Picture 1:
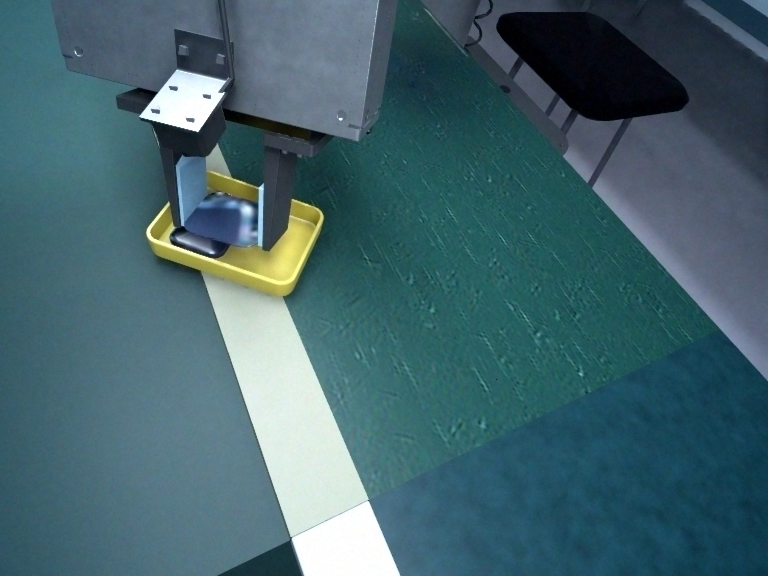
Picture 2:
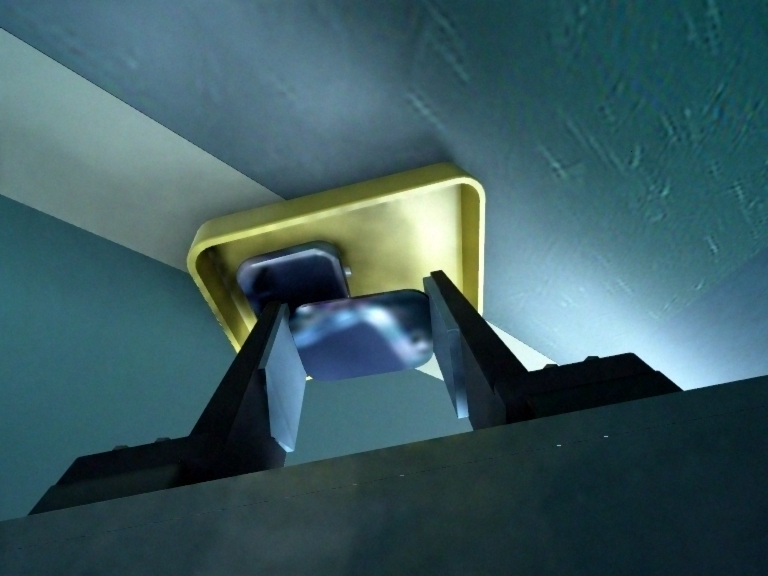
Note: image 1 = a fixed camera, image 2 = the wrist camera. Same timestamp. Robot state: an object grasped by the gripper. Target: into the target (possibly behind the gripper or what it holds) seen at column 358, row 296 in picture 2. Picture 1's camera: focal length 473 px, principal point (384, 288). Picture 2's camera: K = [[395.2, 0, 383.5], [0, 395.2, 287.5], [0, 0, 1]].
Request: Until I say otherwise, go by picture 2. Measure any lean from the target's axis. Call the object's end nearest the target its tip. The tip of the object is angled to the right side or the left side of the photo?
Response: It is angled to the right side.
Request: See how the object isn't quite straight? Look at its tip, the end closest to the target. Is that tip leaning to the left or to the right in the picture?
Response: Right
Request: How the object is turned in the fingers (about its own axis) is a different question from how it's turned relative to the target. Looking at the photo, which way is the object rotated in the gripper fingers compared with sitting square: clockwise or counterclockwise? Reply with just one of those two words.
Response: clockwise
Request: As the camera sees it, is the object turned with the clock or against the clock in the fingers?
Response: with
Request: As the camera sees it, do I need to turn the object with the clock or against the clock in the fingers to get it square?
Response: against
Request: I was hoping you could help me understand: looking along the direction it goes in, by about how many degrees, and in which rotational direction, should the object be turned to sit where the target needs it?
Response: 2° counterclockwise
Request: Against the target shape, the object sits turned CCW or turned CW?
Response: CW
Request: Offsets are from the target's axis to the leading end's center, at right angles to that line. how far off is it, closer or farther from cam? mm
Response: farther, 8.9 mm
